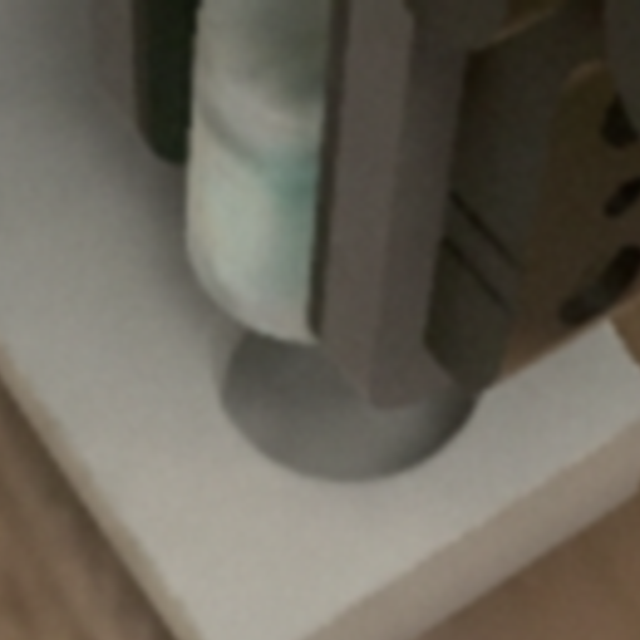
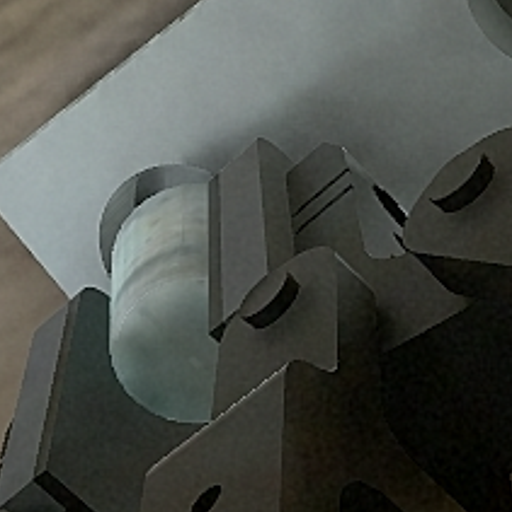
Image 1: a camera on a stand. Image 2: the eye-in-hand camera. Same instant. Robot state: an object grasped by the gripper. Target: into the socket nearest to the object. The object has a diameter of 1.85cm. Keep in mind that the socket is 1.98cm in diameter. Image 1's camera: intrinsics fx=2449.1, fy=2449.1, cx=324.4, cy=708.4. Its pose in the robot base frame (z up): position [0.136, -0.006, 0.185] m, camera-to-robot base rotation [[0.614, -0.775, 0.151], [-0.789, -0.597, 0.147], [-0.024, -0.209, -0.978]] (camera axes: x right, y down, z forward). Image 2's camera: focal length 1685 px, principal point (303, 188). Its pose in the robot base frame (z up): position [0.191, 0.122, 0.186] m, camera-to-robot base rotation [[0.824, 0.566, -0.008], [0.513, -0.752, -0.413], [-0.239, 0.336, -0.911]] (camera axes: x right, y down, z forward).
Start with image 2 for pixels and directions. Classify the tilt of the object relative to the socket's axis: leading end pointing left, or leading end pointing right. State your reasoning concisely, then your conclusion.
Leading end at (200, 265)
10 mm back along its center line: (198, 305)
If it were straight, that would be at (170, 303)
The difference has a component of 26.6 px right
At about 9.68 px/mm, that's 26.6 / 9.68 = 2.7 mm
Its tail end leans asin(2.7 / 10) = 16° that way, so its leading end points left
Final answer: Left
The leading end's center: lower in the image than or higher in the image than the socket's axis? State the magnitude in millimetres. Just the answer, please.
2.1 mm higher
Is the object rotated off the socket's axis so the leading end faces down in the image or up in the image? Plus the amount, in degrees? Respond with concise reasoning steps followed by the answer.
Leading end at (200, 265)
10 mm back along its center line: (198, 305)
If it were straight, that would be at (170, 303)
The difference has a component of 1.4 px down in the image
At about 9.18 px/mm, that's 1.4 / 9.18 = 0.2 mm
Its tail end leans asin(0.2 / 10) = 1° that way, so its leading end points up in the image
Final answer: 1 degree up
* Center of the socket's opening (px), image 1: (349, 347)
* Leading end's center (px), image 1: (324, 233)
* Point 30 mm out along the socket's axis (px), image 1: (342, 166)
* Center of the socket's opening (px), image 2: (183, 248)
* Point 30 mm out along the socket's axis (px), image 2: (86, 365)
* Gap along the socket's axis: 8.8 mm
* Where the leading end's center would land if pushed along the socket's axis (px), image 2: (224, 235)
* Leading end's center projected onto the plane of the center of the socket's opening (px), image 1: (327, 282)
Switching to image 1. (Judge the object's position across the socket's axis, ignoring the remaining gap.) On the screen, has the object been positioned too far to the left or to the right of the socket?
It has been positioned too far to the left.
